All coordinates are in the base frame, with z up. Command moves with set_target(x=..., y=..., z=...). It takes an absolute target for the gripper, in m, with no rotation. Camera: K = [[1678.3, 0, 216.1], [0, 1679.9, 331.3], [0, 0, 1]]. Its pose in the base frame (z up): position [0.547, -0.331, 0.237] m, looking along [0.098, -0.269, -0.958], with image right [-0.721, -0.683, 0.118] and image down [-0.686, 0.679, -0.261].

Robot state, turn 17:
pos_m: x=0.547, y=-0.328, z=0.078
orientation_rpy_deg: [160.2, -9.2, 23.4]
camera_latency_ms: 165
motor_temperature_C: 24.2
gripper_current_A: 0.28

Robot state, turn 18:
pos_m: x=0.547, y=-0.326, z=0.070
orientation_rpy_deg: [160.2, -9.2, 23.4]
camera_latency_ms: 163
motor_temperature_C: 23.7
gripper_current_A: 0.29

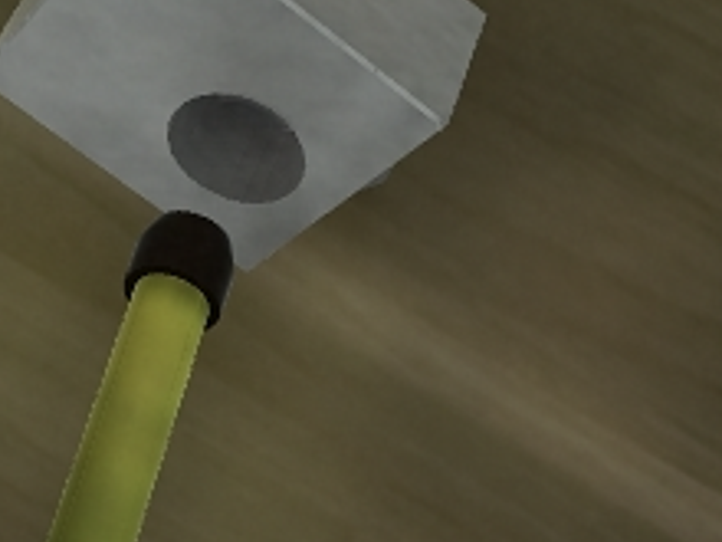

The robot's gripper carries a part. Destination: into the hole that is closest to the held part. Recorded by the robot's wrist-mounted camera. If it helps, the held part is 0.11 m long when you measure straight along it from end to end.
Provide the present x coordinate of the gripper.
0.547
